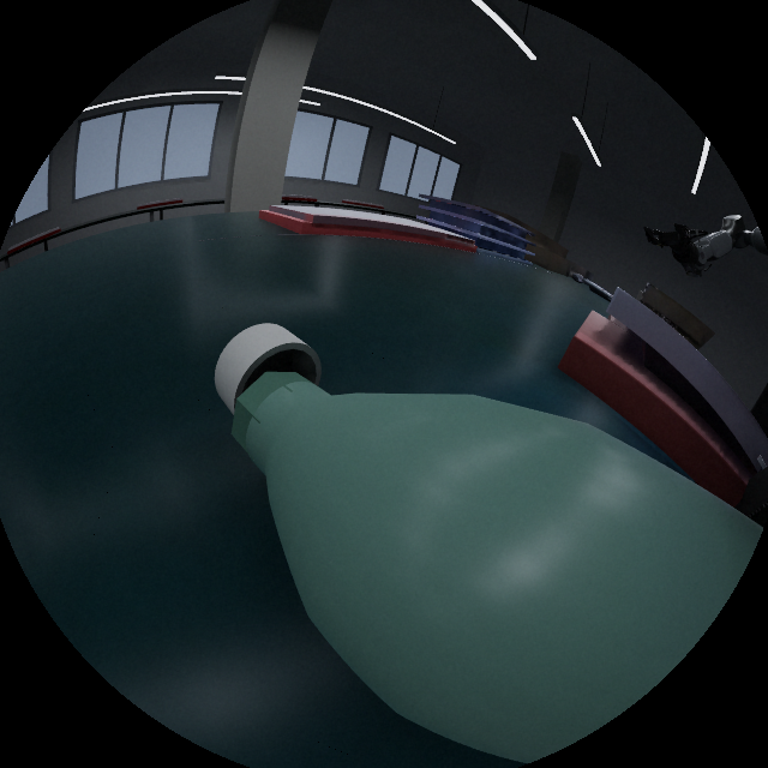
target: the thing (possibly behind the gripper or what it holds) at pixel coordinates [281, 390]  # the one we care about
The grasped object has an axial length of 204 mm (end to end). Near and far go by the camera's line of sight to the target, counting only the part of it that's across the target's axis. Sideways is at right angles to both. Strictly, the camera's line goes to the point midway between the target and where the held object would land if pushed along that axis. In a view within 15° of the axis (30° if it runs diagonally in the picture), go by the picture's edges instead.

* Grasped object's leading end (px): (271, 412)
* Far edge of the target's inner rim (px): (299, 410)
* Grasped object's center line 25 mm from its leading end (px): (336, 466)
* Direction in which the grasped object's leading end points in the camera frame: [-0.78, -0.41, 0.48]
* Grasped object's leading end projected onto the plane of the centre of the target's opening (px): (261, 401)
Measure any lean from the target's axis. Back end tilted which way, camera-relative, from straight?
Toward the camera.
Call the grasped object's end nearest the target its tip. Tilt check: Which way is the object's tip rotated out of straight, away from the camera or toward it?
The tip is rotated 5.1° away from the camera.
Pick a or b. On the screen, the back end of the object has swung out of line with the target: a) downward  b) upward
b
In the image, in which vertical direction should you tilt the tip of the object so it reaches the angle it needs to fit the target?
Up
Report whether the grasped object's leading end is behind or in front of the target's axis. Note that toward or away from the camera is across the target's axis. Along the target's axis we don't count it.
In front
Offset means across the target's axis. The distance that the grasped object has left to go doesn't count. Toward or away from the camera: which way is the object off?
Toward the camera
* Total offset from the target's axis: 7 mm
